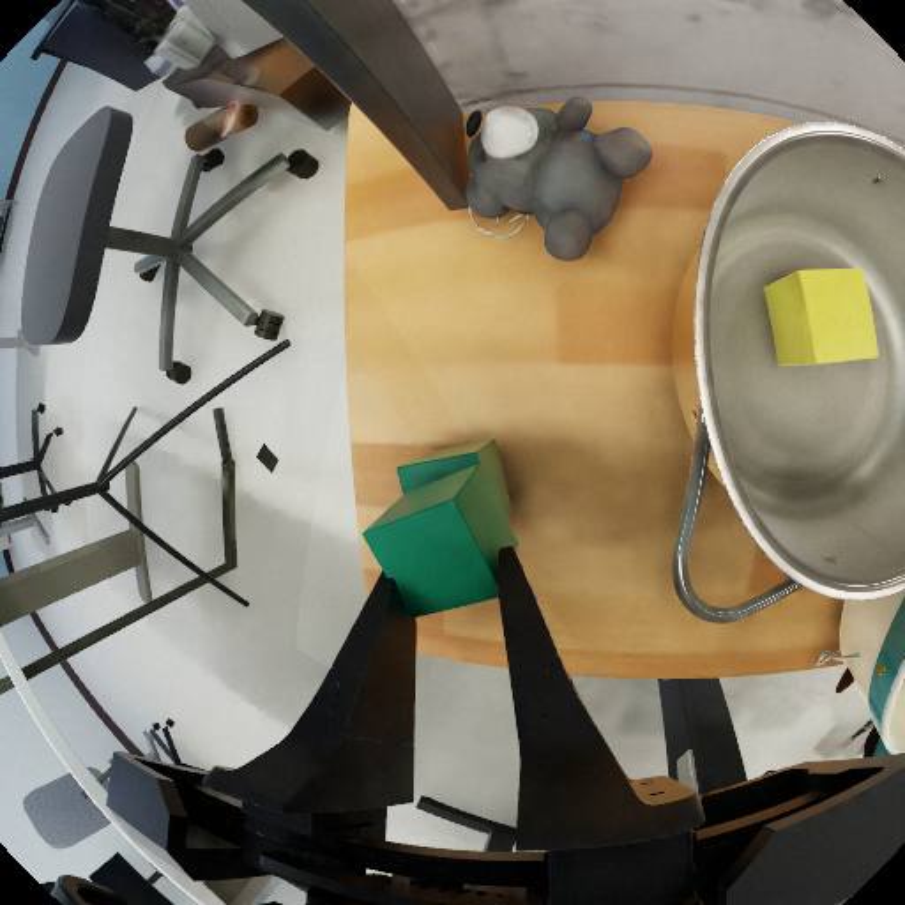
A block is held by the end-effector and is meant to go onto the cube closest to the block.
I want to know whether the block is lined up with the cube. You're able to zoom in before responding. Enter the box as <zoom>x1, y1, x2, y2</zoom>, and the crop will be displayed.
<zoom>250, 380, 520, 650</zoom>
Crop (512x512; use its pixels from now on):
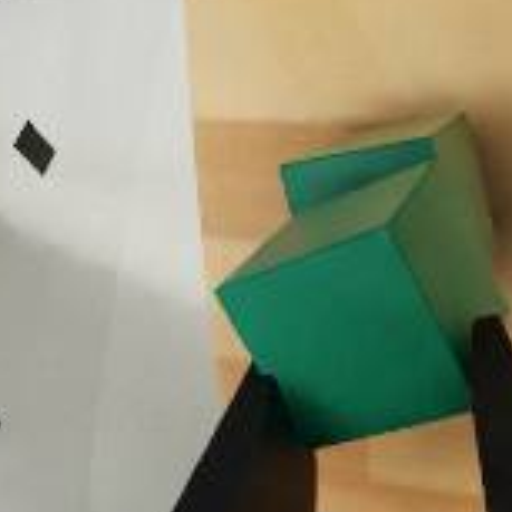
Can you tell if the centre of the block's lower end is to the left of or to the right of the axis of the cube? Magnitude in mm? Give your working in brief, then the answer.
Leading end at [399, 263], cube at [369, 232]
Gap along the axis ≈ 4.2 mm
Pushed straight on, it lands at [406, 255]
Its miss has a component of 37.1 px right
Scale that way ≈ 5.49 px/mm
Offset = 37.1 / 5.49 = 6.8 mm
Answer: 6.8 mm right
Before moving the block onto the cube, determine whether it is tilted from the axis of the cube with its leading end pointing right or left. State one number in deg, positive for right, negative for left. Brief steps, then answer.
Leading end at [399, 263]
20 mm back along its center line: [363, 320]
If it were straight, that would be at [358, 308]
The difference has a component of 4.4 px right
At about 6.5 px/mm, that's 4.4 / 6.5 = 0.7 mm
Its tail end leans asin(0.7 / 20) = 2° that way, so its leading end points left
Answer: -2
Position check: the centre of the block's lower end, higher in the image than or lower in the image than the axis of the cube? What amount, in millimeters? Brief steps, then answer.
Leading end at [399, 263], cube at [369, 232]
Gap along the axis ≈ 4.2 mm
Pushed straight on, it lands at [406, 255]
Its miss has a component of 19.5 px toward the bottom of the picture
Scale that way ≈ 5.43 px/mm
Offset = 19.5 / 5.43 = 3.6 mm
Answer: 3.6 mm lower
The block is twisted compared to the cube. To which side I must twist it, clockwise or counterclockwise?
Clockwise
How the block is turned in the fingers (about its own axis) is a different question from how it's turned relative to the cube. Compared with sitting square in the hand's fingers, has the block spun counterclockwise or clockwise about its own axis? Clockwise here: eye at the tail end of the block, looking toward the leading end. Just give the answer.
Counterclockwise
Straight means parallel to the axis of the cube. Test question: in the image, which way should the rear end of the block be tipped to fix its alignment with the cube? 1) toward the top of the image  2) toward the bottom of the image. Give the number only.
1
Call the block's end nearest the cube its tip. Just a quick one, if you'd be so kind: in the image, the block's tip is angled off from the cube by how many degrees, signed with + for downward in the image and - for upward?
-5°
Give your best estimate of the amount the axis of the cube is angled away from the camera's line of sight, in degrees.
26
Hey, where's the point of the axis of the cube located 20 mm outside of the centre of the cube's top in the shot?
[325, 270]
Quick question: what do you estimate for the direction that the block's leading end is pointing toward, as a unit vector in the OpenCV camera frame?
[0.28, -0.27, 0.92]
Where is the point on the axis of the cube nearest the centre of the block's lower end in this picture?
[361, 239]
